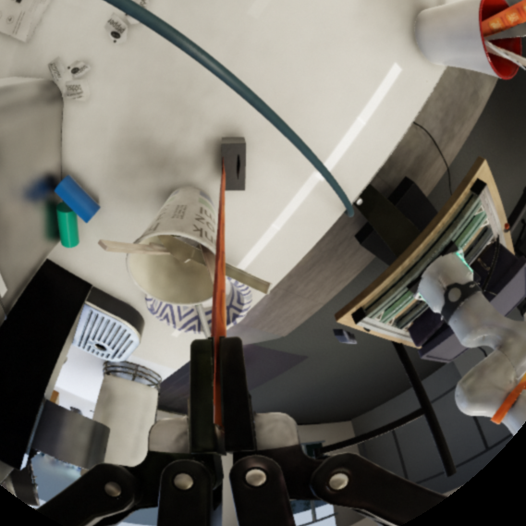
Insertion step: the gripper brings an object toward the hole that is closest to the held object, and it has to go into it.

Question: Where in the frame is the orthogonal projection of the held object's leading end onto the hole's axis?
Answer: (238, 167)

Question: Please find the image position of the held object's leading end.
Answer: (223, 168)

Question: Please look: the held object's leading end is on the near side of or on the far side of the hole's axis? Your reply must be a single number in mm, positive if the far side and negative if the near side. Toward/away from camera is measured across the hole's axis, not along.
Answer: 0.3

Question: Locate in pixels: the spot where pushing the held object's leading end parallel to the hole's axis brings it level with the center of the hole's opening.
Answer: (223, 168)

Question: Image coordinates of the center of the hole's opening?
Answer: (238, 167)

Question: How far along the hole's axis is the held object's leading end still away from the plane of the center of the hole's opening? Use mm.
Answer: Unclear from this far: roughly 0 to 5 mm. A closer look would settle it.

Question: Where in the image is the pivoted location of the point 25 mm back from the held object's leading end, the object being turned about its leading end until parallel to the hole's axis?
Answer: (223, 178)
